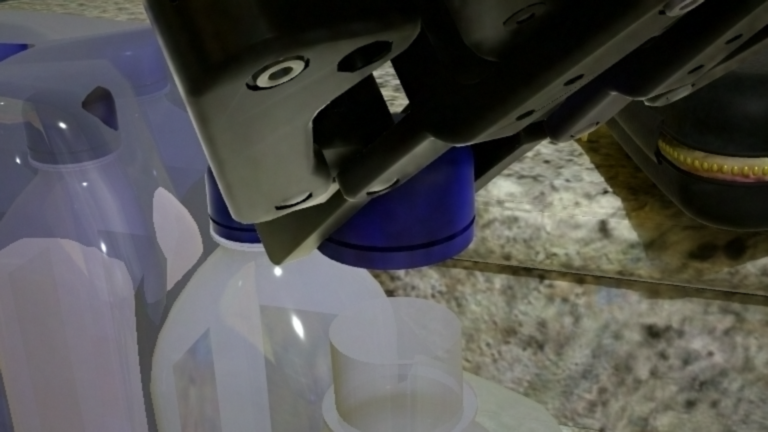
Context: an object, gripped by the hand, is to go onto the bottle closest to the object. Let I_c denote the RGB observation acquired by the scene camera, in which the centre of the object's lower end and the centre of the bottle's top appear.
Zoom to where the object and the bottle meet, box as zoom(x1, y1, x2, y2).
zoom(240, 122, 550, 432)
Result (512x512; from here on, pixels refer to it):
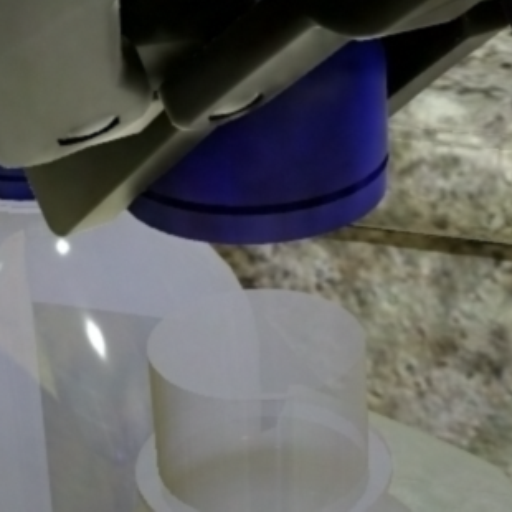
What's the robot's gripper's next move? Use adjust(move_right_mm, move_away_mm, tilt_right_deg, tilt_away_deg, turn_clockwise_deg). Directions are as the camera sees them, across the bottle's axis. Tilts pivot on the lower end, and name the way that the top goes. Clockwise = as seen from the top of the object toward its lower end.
adjust(-0.4, 0.0, 0, 1, 0)
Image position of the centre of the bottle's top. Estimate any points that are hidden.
(255, 340)
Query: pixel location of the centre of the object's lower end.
(253, 183)
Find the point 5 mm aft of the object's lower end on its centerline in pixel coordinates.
(251, 143)
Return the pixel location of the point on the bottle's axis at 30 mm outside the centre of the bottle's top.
(246, 107)
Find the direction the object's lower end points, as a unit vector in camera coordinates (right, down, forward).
[0.03, 0.91, 0.42]
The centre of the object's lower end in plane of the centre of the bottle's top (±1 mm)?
no
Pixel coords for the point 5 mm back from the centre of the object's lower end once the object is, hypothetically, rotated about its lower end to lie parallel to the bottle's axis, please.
(251, 143)
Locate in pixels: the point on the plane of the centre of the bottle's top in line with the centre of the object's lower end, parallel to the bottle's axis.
(259, 340)
